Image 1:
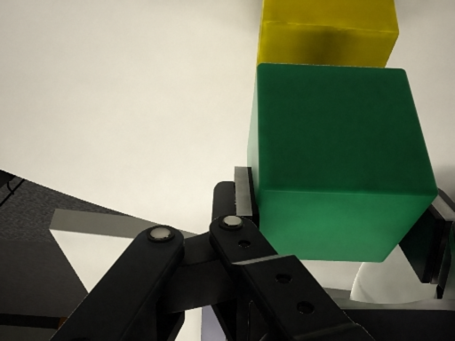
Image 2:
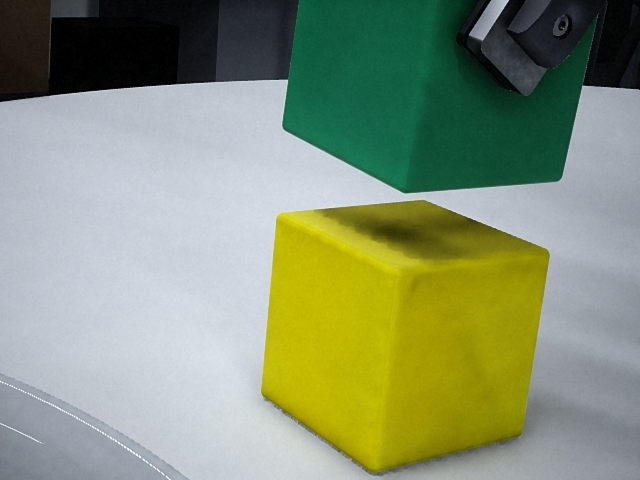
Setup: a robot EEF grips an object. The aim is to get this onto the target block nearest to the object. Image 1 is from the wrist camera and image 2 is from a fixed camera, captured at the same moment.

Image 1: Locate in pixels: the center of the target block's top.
(318, 76)

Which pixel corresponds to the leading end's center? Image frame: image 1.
(317, 112)

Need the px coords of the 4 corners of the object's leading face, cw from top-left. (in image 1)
(257, 59), (406, 66), (364, 153), (246, 148)

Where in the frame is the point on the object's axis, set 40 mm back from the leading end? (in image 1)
(327, 205)

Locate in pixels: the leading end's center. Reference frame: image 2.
(419, 156)

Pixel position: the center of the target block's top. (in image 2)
(411, 229)

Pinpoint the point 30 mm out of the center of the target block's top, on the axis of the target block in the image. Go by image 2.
(426, 109)

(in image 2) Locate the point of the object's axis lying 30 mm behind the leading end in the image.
(440, 34)

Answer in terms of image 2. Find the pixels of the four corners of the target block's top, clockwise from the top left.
(273, 211), (424, 197), (554, 249), (396, 270)

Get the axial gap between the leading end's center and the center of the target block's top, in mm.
18.3 mm

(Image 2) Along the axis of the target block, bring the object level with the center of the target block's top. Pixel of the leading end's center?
(410, 229)

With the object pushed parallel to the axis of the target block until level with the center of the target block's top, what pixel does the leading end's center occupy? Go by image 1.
(316, 77)

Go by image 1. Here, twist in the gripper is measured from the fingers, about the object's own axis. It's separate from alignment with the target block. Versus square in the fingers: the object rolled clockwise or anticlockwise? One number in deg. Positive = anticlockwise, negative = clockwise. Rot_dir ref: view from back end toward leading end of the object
-1

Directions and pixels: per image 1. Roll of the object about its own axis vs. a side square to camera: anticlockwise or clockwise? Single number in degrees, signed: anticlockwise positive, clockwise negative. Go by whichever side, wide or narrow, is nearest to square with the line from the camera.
-15

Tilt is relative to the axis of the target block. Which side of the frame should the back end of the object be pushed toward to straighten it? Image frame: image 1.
Left
